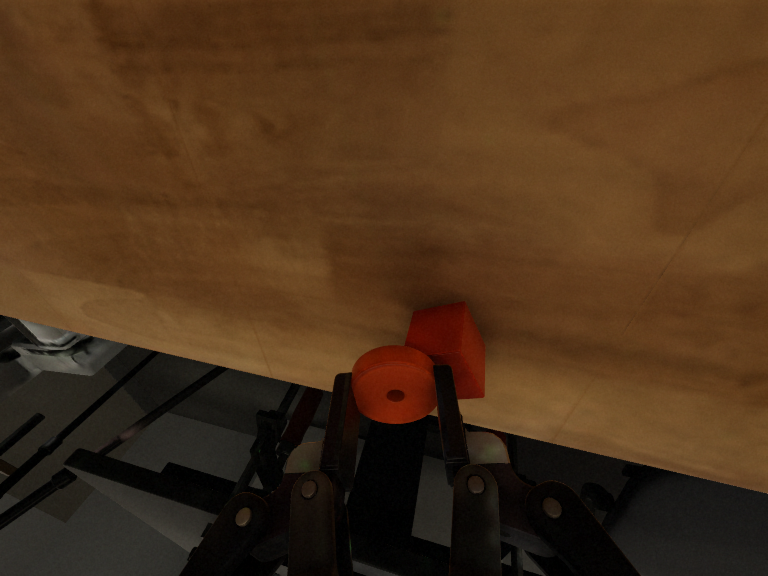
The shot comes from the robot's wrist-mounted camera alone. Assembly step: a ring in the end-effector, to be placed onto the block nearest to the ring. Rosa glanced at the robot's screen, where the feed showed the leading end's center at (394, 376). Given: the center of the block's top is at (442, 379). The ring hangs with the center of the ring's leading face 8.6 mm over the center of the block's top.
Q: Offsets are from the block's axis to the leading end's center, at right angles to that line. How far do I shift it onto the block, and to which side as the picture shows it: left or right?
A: 20 mm to the right
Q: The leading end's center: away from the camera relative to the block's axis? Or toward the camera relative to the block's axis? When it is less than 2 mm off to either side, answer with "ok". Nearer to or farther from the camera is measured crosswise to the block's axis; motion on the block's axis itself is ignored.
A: toward
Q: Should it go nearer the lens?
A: No
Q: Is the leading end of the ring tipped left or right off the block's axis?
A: left
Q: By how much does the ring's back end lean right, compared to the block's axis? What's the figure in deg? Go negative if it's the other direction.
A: +12
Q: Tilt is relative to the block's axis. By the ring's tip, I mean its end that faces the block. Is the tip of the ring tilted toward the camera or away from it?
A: away
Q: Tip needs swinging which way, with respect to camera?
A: Toward the camera.
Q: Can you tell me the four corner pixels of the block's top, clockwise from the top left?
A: (399, 359), (460, 350), (485, 399), (428, 403)
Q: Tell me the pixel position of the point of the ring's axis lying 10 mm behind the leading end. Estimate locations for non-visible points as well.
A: (394, 395)
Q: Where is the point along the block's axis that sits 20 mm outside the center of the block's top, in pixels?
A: (436, 420)
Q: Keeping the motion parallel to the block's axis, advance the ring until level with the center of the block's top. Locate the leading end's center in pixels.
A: (399, 361)
